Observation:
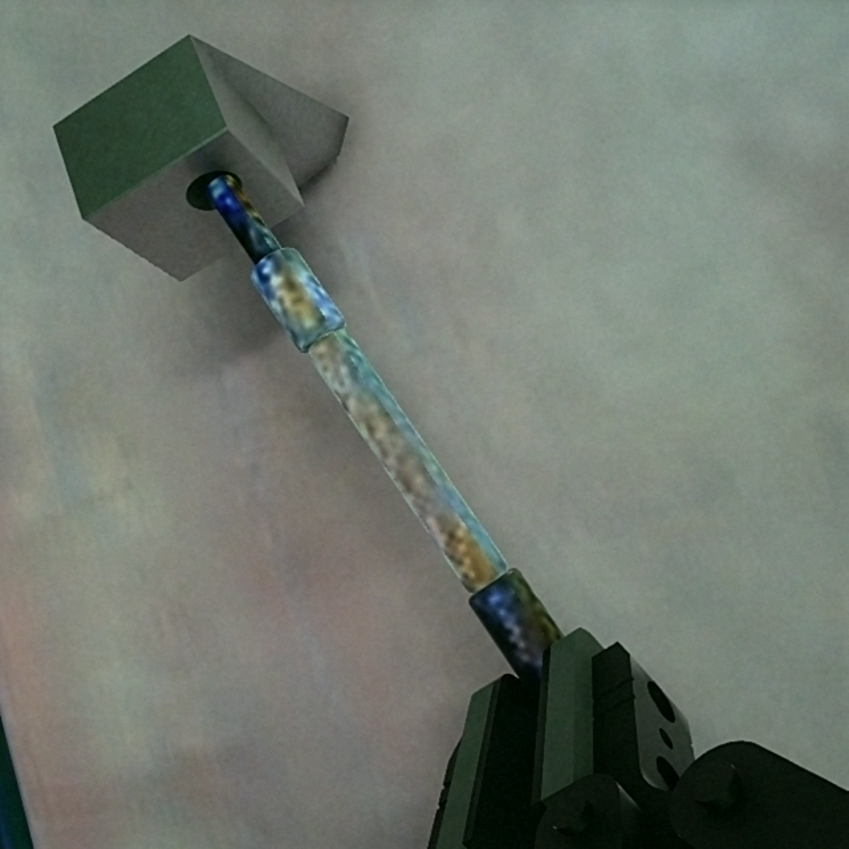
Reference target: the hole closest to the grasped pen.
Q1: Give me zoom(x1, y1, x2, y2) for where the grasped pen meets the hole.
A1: zoom(140, 100, 350, 310)
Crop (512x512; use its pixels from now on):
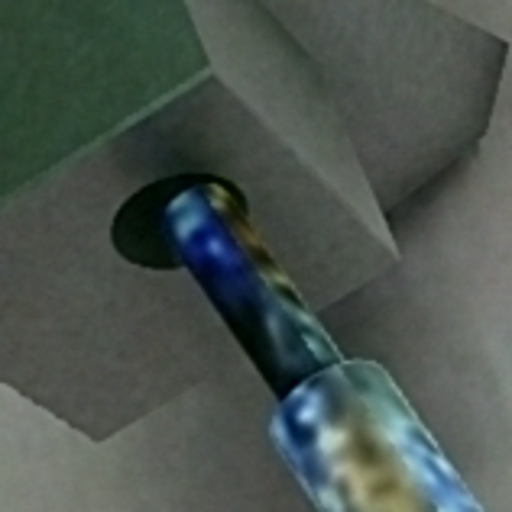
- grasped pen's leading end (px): [189, 204]
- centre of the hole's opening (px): [180, 222]
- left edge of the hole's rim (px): [113, 245]
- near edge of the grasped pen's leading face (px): [183, 184]
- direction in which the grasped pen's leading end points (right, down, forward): [-0.56, -0.81, 0.15]
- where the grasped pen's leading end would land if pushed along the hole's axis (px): [185, 192]

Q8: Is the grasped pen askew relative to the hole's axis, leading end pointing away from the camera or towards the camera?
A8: towards

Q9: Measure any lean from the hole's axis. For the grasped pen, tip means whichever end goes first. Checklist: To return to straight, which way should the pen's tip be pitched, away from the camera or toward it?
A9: The tip should be pitched 9° away from the camera.

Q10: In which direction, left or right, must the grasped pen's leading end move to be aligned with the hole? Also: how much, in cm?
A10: left, 0.12 cm

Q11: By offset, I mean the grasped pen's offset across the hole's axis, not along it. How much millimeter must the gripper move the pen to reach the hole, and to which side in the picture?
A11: 1.2 mm to the left

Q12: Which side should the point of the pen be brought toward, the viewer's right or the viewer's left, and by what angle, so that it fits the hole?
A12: The viewer's right, 12°

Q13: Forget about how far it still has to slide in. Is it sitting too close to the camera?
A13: Yes

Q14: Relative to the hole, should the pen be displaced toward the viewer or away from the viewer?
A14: Away from the viewer
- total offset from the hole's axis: 0.34 cm
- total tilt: 15°
